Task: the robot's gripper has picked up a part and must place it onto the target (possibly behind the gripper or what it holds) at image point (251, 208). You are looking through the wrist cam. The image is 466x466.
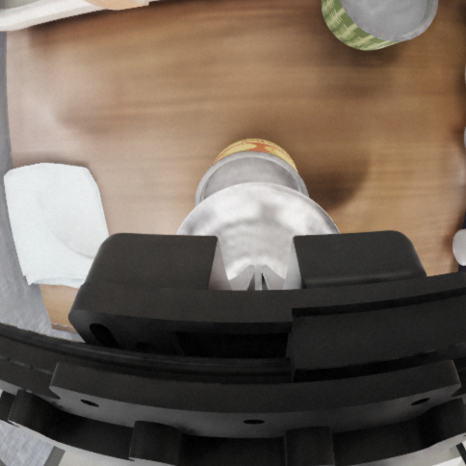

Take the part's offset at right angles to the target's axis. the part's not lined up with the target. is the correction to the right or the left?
to the left

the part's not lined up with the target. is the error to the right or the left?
to the right

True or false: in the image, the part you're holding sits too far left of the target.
False

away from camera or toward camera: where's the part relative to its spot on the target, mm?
away from camera, 28.1 mm

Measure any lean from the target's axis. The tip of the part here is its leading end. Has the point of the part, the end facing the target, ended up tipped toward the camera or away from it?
Away from it

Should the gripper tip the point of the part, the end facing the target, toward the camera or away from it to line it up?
Toward the camera

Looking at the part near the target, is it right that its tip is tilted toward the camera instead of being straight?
No
